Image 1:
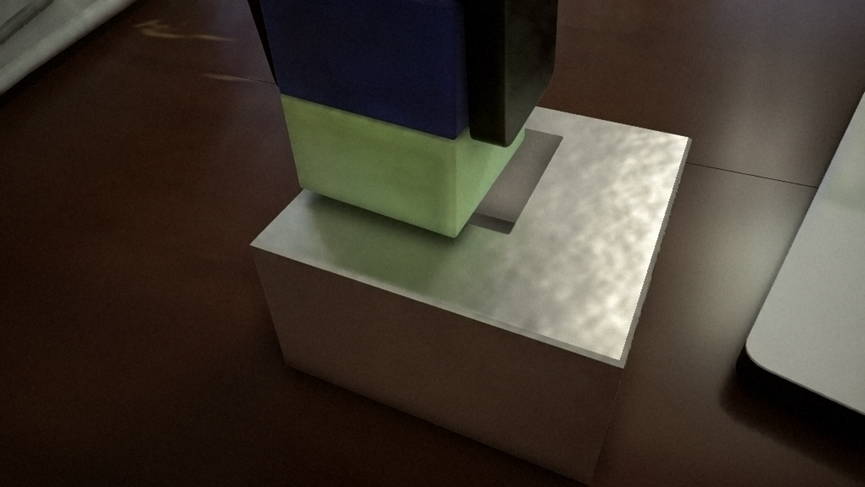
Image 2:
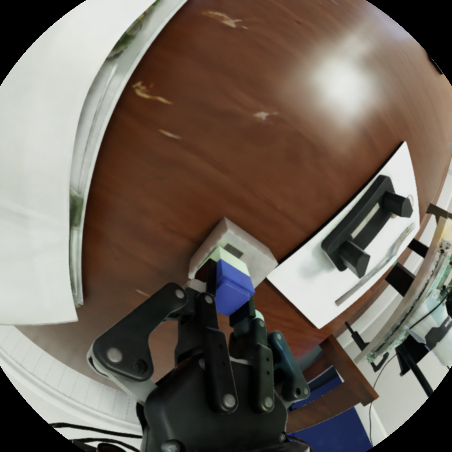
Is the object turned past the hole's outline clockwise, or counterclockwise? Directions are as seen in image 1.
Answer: clockwise
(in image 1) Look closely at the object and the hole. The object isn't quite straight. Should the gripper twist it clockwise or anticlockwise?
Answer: anticlockwise
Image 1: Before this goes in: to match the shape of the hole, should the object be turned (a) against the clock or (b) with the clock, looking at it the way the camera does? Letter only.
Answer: a
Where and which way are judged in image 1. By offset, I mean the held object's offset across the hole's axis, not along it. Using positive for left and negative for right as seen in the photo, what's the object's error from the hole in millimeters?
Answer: +8.3 mm
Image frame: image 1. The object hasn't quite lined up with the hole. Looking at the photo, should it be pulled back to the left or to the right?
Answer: It should be pulled back to the right.
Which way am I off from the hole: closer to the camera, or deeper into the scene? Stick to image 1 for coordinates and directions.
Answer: Closer to the camera.
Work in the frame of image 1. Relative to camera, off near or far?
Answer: Near
